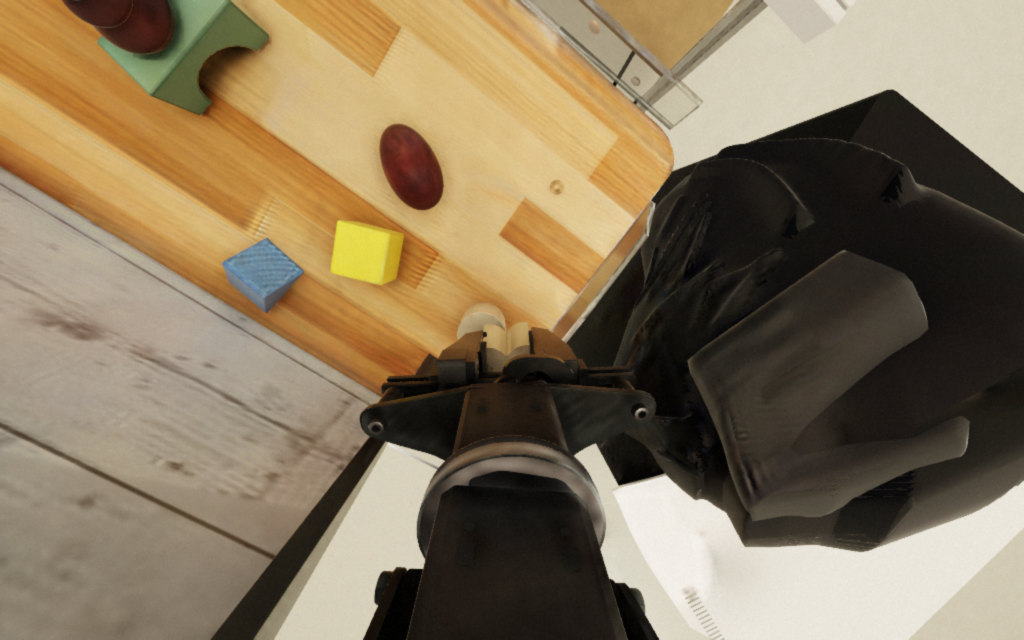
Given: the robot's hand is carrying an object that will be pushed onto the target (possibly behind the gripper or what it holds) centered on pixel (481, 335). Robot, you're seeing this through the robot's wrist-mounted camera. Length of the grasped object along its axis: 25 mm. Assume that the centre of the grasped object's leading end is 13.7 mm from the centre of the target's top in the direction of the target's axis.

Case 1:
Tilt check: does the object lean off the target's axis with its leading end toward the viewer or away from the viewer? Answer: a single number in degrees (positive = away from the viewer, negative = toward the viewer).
-11
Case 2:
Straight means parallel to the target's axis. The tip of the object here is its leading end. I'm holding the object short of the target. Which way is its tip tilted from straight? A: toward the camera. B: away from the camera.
A
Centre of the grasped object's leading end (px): (507, 342)
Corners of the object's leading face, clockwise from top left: (483, 324), (527, 321), (529, 360), (487, 363)
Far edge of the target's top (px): (480, 359)
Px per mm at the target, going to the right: 1.7
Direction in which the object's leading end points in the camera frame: [-0.03, -0.42, 0.91]
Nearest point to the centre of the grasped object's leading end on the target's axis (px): (480, 343)
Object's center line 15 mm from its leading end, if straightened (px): (507, 351)
